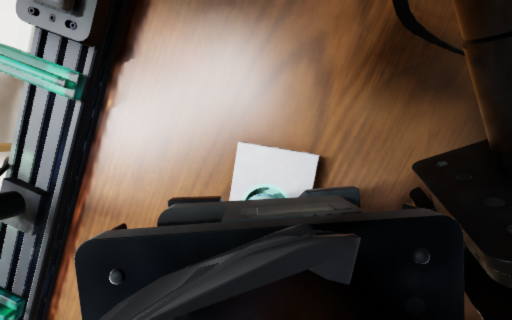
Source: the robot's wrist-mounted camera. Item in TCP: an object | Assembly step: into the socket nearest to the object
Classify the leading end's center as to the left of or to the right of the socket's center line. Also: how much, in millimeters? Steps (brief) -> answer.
Leading end at (263, 213), socket at (265, 209)
Gap along the axis ≈ 4.1 mm
Pushed straight in, it lands at (264, 212)
Its miss has a component of 1.2 px left
Scale that way ≈ 1.24 px/mm
Offset = 1.2 / 1.24 = 1.0 mm
Answer: 1.0 mm left
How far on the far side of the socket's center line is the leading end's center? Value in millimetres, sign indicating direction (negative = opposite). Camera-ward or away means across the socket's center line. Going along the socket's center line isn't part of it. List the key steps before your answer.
Leading end at (263, 213), socket at (265, 209)
Gap along the axis ≈ 4.1 mm
Pushed straight in, it lands at (264, 212)
Its miss has a component of 2.6 px to the far side
Scale that way ≈ 1.19 px/mm
Offset = 2.6 / 1.19 = 2.2 mm
Answer: 2.2
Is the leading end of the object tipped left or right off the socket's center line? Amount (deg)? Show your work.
Leading end at (263, 213)
10 mm back along its center line: (264, 218)
If it were straight, that would be at (262, 218)
The difference has a component of 1.4 px right
At about 1.36 px/mm, that's 1.4 / 1.36 = 1.0 mm
Its rear end leans asin(1.0 / 10) = 6° that way, so its leading end points left
Answer: 6 degrees left
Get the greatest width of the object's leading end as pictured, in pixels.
43
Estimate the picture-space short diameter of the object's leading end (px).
41
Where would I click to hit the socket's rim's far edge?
(261, 231)
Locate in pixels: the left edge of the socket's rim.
(243, 204)
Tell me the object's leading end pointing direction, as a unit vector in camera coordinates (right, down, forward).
[0.01, -0.10, 1.00]
